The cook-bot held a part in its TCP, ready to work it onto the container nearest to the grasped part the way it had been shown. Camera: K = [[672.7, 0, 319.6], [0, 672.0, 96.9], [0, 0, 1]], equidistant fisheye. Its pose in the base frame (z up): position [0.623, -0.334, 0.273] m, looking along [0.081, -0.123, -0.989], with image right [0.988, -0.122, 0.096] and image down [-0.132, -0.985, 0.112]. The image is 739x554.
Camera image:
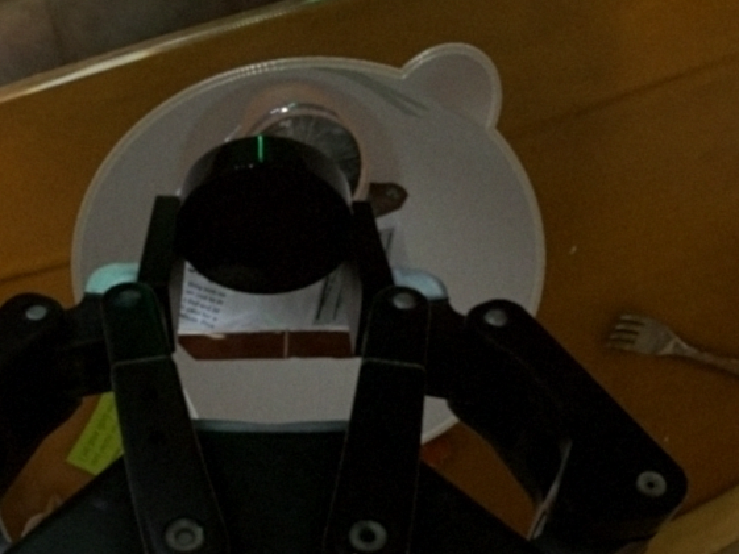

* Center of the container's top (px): (302, 168)
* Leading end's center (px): (264, 204)
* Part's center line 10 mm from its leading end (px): (264, 230)
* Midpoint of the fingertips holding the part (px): (264, 223)
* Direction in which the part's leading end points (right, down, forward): [-0.07, -0.53, 0.85]
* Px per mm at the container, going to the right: 3.1
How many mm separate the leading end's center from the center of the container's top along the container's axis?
Hard to tell from nearly end-on: about 32 to 55 mm. A look from the side would settle it.
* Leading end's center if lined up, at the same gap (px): (314, 205)
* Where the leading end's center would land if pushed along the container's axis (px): (262, 167)
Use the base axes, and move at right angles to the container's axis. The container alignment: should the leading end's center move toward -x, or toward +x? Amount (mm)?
+x, 12.7 mm
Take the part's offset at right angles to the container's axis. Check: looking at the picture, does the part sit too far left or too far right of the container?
Too far left
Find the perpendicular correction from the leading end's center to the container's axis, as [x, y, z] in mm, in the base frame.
[12.7, -2.1, 0.0]
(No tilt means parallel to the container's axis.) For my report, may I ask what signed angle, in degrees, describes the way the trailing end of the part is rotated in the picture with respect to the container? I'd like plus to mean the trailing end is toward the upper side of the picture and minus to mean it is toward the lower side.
-25°
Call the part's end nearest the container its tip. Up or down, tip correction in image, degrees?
Down 25°
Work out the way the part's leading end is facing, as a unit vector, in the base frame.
[0.07, 0.42, -0.90]
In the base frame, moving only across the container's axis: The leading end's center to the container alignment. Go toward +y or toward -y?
-y
